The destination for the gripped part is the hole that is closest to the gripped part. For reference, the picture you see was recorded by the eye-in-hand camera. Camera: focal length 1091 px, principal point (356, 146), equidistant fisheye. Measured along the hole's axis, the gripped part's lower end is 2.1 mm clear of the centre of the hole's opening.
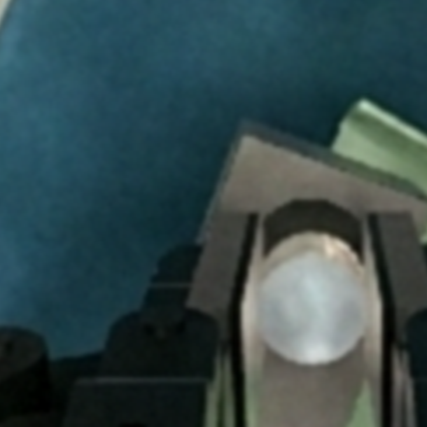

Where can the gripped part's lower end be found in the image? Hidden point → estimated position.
(311, 283)
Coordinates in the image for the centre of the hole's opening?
(310, 261)
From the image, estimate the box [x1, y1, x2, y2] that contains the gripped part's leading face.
[258, 231, 364, 334]
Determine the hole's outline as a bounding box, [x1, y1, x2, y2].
[245, 198, 373, 323]
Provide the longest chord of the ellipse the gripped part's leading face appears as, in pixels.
106 px
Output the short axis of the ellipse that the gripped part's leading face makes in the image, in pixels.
102 px
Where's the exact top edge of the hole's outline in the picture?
(309, 198)
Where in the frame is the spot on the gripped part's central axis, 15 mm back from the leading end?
(311, 308)
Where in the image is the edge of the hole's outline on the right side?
(373, 260)
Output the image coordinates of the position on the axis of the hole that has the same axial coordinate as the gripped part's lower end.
(310, 264)
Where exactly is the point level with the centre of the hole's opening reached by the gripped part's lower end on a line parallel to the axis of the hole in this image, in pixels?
(310, 280)
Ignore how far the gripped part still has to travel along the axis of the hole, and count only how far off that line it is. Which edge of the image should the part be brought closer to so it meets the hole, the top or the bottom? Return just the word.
top
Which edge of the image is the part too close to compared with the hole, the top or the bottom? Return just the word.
bottom
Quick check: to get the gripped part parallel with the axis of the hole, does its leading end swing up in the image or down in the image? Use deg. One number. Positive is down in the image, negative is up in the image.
0.1
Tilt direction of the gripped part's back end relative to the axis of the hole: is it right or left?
left
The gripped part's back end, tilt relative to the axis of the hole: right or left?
left
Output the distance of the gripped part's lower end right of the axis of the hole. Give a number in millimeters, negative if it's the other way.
0.0
